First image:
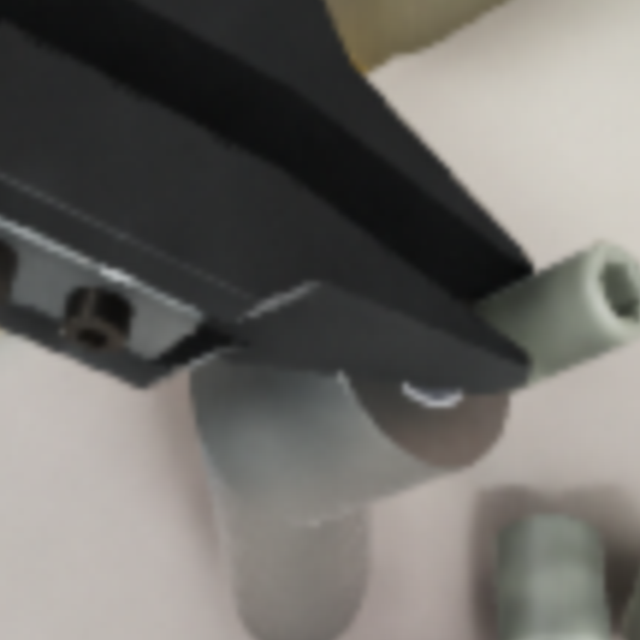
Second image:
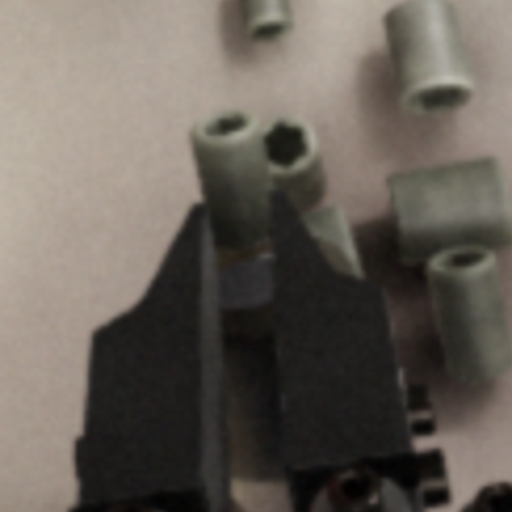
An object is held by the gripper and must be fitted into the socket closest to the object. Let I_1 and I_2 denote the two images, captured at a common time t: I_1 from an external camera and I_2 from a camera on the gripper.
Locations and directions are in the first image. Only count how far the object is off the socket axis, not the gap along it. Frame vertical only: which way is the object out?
Toward the bottom
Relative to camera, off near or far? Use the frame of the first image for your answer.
Far
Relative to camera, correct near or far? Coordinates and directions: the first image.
Near
